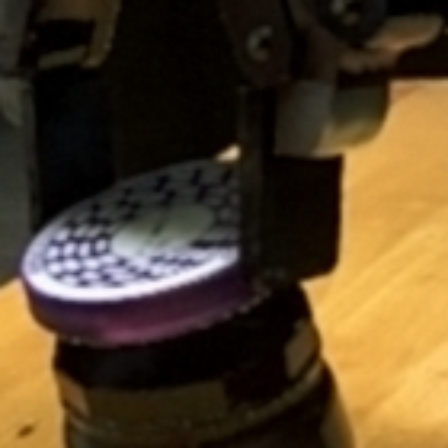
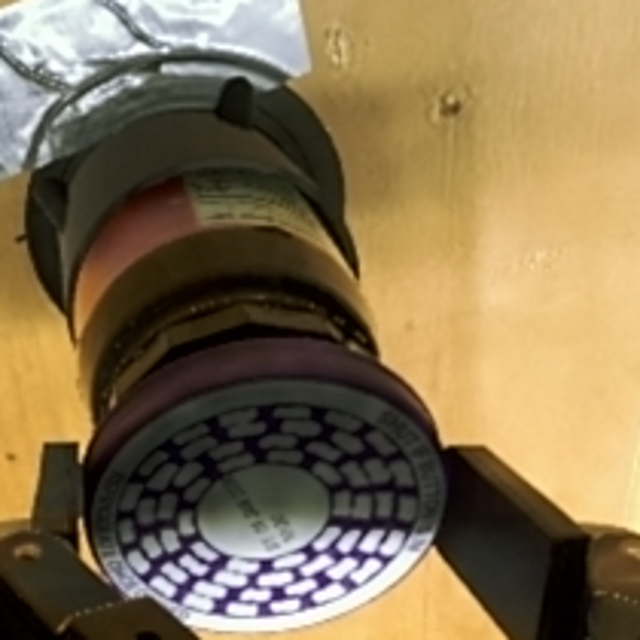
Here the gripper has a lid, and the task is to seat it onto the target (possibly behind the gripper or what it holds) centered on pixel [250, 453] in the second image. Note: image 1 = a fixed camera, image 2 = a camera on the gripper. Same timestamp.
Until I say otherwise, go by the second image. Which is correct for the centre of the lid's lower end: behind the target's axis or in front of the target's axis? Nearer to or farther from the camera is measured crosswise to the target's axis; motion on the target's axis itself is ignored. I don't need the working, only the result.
In front

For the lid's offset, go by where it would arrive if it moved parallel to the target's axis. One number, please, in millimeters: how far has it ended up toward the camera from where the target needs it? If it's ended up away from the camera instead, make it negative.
+3.3 mm

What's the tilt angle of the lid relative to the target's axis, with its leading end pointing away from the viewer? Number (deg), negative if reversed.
-5

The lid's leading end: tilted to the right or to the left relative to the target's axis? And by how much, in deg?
Right, 1°
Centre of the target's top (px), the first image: [179, 326]
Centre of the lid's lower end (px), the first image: [170, 260]
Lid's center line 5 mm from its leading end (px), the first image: [165, 240]
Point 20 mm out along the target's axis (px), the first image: [160, 244]
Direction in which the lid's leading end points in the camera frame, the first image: [0.31, 0.79, 0.52]
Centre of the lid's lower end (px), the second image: [256, 485]
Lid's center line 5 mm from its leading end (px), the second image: [260, 504]
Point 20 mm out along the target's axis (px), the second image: [268, 516]
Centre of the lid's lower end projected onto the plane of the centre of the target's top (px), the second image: [243, 441]
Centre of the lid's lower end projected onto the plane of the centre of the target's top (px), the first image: [183, 319]

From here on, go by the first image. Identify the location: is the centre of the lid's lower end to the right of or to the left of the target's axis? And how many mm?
Right, 1.3 mm

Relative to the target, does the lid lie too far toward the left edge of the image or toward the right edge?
It lies too far toward the right edge.

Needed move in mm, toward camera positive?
3.1 mm
